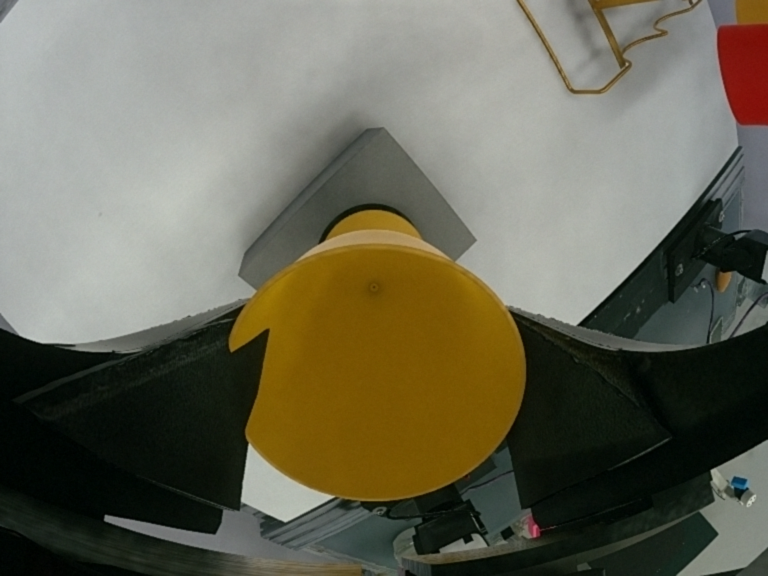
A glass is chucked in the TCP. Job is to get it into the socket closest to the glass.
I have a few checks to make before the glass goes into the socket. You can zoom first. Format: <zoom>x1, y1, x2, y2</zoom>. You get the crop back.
<zoom>200, 90, 570, 460</zoom>
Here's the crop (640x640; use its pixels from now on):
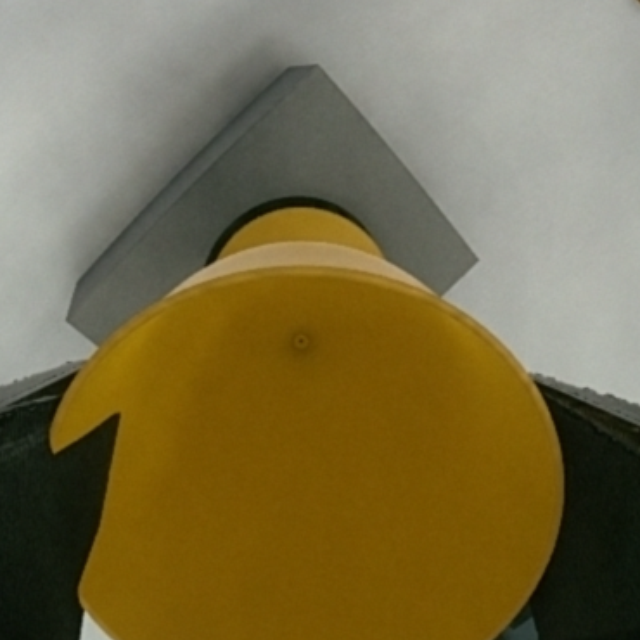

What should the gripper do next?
Tilt the glass's rear end 14 degrees right and 8 degrees down in the image, pivoting on its leading end. Then guide it straight in.

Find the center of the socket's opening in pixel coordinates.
(294, 288)

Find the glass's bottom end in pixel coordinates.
(301, 300)

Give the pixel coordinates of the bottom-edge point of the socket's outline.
(295, 371)

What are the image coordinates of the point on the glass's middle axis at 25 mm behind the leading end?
(301, 315)

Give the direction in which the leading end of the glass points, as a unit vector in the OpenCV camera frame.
[-0.03, -0.28, 0.96]

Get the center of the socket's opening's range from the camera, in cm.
26.3 cm

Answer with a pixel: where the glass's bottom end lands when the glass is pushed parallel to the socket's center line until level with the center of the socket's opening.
(292, 288)

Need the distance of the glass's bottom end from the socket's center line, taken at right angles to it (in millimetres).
1
